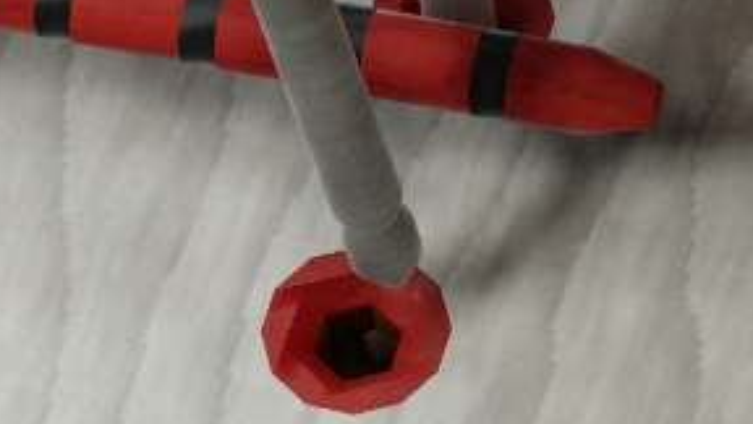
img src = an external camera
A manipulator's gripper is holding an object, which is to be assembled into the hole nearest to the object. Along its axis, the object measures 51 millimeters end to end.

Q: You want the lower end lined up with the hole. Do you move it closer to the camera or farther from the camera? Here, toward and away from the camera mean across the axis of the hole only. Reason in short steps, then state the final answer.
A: Lower end at (395, 277), hole at (355, 330)
Gap along the axis ≈ 3.3 mm
Pushed straight in, it lands at (400, 306)
Its miss has a component of 15.8 px farther from the camera
Scale that way ≈ 16.29 px/mm
Offset = 15.8 / 16.29 = 1.0 mm
So: Closer

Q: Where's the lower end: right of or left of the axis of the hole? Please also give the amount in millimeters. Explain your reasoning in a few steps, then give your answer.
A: Lower end at (395, 277), hole at (355, 330)
Gap along the axis ≈ 3.3 mm
Pushed straight in, it lands at (400, 306)
Its miss has a component of 47.8 px right
Scale that way ≈ 18.58 px/mm
Offset = 47.8 / 18.58 = 2.6 mm
So: 2.6 mm right

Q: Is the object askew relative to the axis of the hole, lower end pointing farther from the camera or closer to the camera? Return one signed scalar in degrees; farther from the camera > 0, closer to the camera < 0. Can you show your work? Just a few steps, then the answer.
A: If it were straight, the object would be seen about 29° from end-on
It's seen about 35° from end-on
Its top leans 35 - 29 = 6° farther from the camera, so its lower end points closer to the camera
So: -6

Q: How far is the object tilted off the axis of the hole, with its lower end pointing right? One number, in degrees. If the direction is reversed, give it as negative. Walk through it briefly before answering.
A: Lower end at (395, 277)
20 mm back along its center line: (319, 70)
If it were straight, that would be at (365, 91)
The difference has a component of 42.0 px left
At about 19.46 px/mm, that's 42.0 / 19.46 = 2.2 mm
Its top leans asin(2.2 / 20) = 6° that way, so its lower end points right
So: 6
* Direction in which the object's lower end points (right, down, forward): [0.14, 0.50, 0.85]
